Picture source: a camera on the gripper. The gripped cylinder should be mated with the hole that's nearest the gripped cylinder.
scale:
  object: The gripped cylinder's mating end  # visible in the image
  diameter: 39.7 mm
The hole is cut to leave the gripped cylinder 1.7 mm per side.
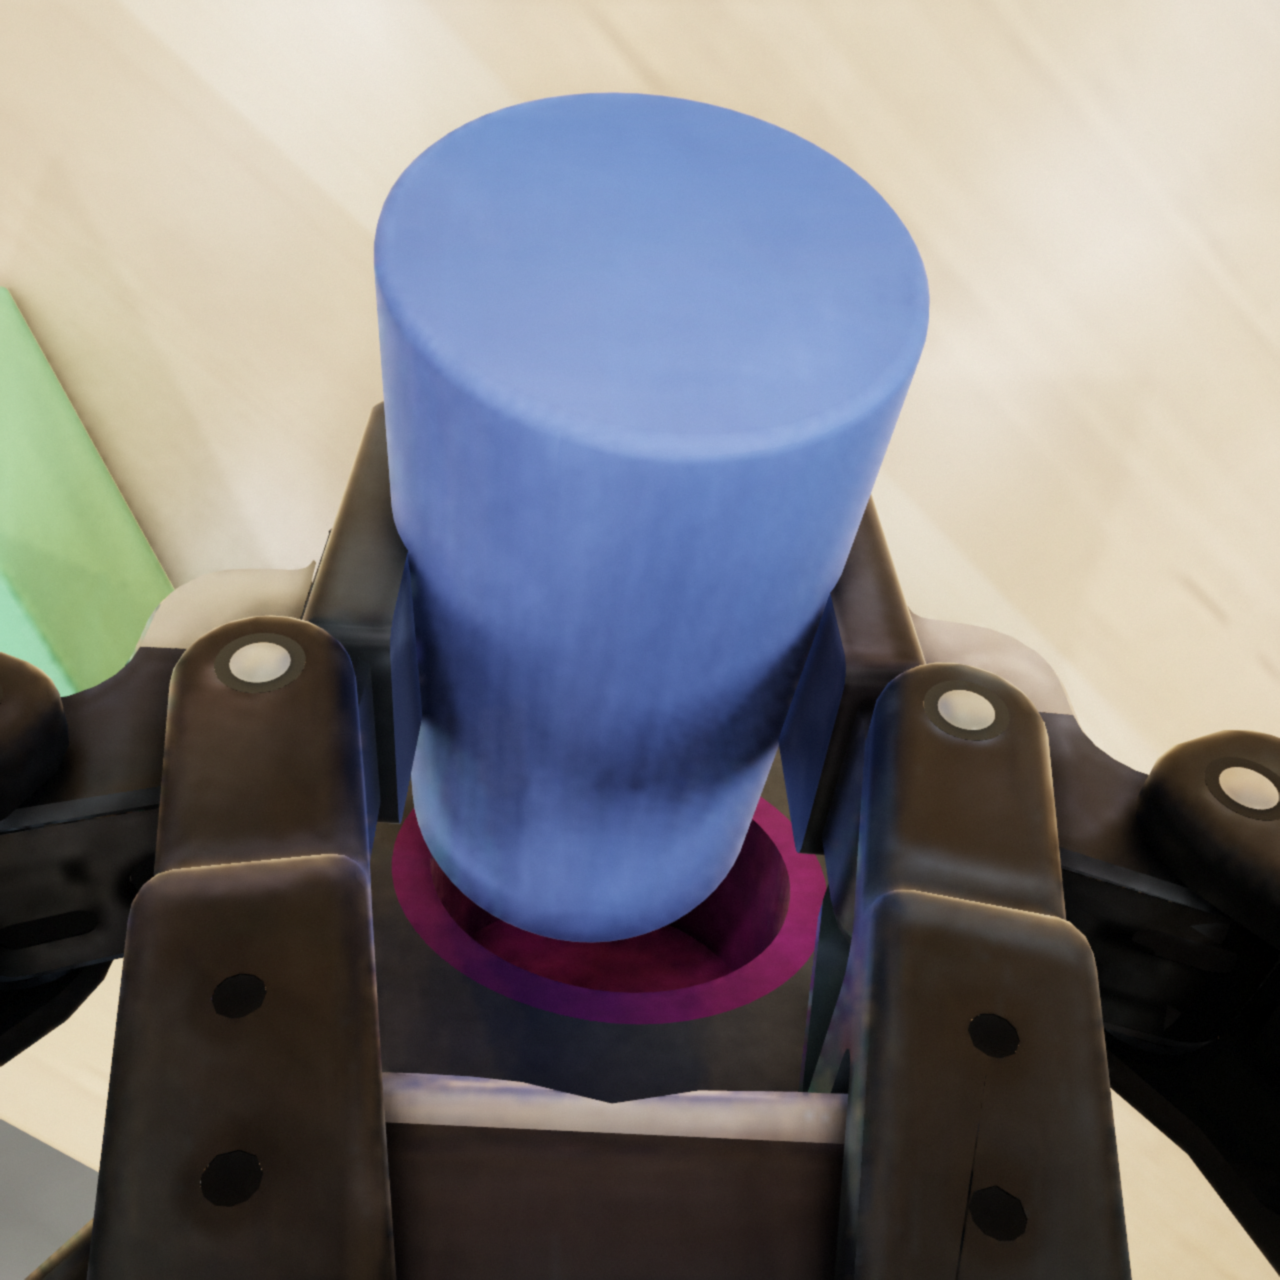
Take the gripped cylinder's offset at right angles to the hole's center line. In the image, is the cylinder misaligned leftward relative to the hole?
Yes

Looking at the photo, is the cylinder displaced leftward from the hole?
Yes

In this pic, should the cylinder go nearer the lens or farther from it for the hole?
Nearer

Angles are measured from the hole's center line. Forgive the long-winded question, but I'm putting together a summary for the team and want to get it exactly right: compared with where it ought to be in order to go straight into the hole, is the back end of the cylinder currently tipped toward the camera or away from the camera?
Toward

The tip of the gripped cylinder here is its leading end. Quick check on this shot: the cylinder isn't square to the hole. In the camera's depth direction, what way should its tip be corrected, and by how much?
Toward the camera, 27°
